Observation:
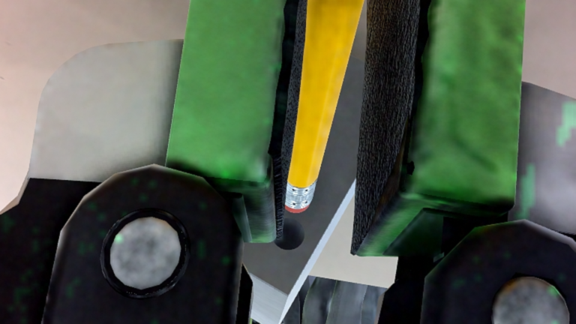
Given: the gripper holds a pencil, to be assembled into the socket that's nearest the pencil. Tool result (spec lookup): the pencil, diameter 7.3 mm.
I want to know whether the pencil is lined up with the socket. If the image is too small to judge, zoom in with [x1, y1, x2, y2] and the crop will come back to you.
[220, 140, 350, 270]
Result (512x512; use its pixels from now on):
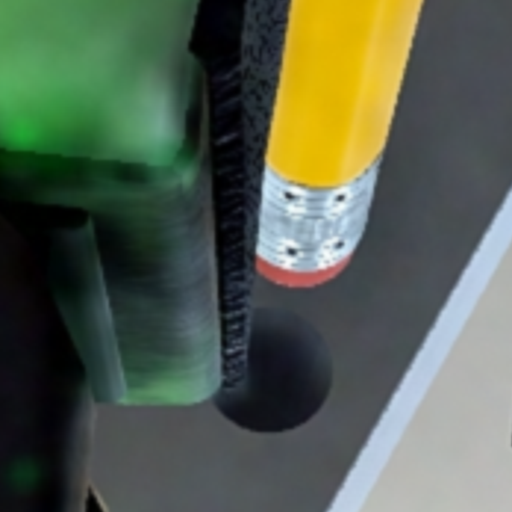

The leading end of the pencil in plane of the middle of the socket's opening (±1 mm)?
No
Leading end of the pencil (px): [297, 238]
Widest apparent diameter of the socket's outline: 131 px
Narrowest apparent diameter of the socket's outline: 125 px
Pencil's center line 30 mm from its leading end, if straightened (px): [352, 12]
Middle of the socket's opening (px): [267, 369]
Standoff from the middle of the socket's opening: 18.5 mm
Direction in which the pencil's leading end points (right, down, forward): [-0.06, 0.41, 0.91]

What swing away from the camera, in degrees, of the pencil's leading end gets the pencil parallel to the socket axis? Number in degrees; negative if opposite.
0

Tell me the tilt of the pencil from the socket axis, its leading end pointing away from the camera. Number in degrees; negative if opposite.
0

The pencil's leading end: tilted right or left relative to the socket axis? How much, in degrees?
Right, 1°
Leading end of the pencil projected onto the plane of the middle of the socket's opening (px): [272, 339]

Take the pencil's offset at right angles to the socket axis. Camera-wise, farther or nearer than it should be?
Farther
